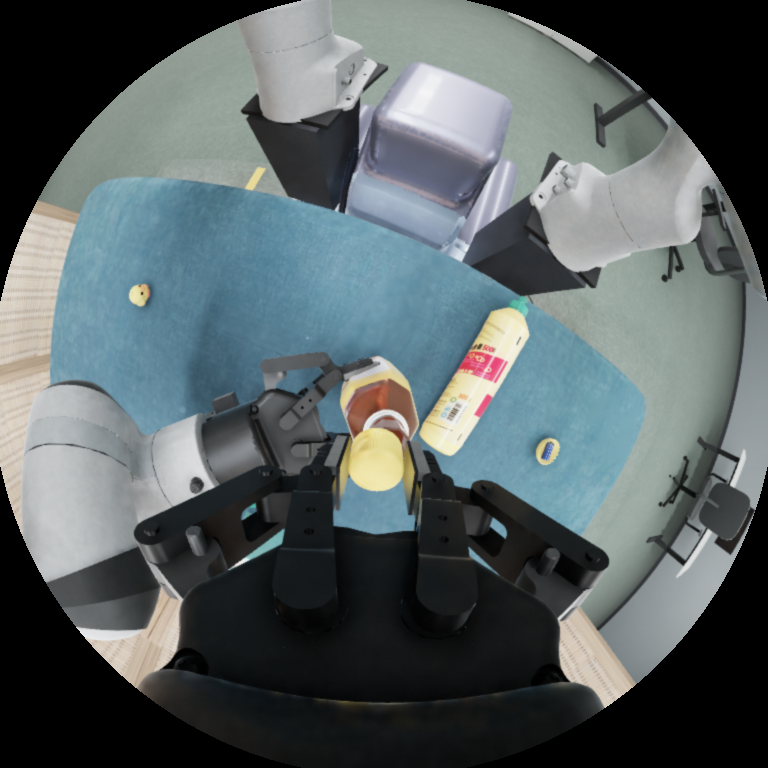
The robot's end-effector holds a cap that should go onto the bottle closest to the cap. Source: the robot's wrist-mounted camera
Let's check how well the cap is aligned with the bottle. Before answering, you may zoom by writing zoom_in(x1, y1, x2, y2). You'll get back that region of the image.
zoom_in(290, 380, 420, 510)
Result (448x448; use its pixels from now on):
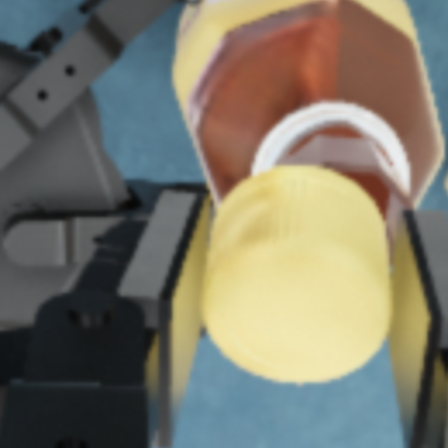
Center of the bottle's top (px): [343, 227]
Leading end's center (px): [302, 240]
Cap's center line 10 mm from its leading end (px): [301, 278]
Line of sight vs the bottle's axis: 25.6°
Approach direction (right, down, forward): [-0.09, -0.20, 0.98]
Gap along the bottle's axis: 4 mm
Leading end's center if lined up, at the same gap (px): [346, 237]
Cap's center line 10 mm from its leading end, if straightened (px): [306, 268]
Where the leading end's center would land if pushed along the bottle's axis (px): [300, 230]
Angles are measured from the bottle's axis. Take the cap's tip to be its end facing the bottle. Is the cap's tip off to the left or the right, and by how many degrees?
The right, 6.9°
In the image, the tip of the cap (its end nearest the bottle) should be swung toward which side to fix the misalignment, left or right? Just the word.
left
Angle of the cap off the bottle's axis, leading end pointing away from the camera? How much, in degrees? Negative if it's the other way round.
-9.6
